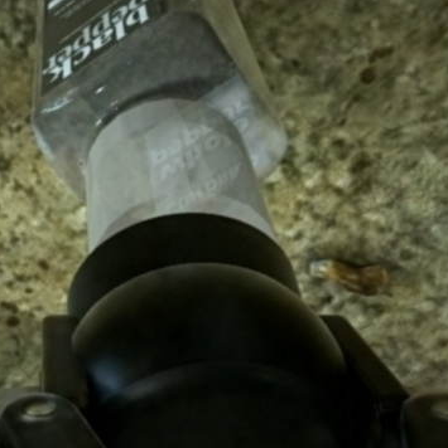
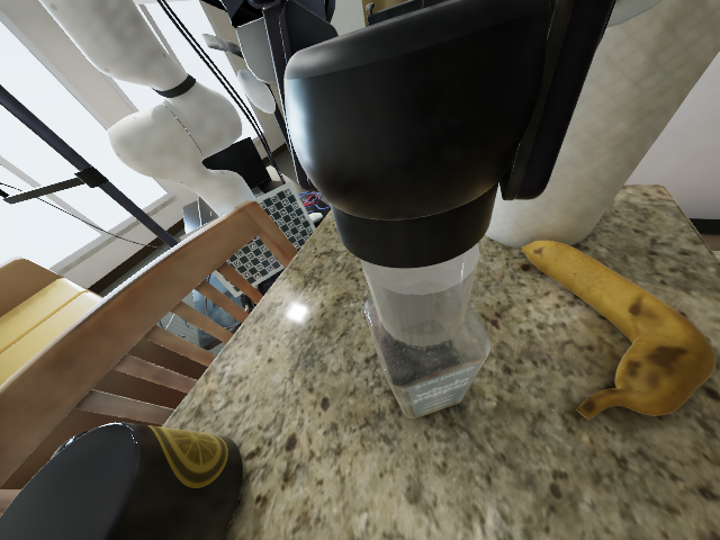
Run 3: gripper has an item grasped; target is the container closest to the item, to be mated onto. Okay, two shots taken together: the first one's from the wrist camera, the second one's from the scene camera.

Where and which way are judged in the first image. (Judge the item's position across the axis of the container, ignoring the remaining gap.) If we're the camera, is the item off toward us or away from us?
toward us
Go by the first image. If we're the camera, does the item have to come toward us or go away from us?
away from us
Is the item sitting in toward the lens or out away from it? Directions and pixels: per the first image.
in
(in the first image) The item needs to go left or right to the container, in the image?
Right
